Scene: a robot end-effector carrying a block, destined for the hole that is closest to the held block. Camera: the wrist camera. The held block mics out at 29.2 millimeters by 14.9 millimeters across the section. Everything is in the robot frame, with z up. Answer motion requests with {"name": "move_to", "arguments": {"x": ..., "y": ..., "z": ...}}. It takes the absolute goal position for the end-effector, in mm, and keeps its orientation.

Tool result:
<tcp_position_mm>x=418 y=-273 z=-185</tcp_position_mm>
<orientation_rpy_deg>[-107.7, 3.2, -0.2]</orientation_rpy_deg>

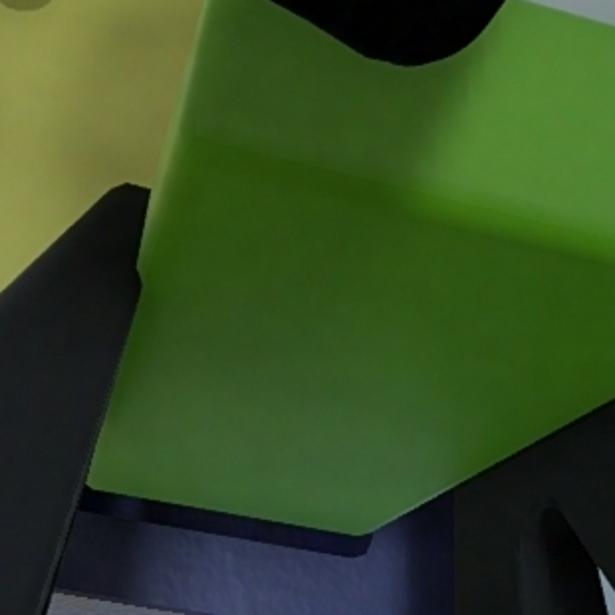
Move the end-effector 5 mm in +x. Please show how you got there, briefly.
Now at x=418 y=-273 z=-185
Move by x=5 y=0 z=0
x: 418 + 5 = 423
y: -273 + 0 = -273
z: -185 + 0 = -185
Answer: {"name": "move_to", "arguments": {"x": 423, "y": -273, "z": -185}}
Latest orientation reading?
[-107.7, 3.2, -0.2]
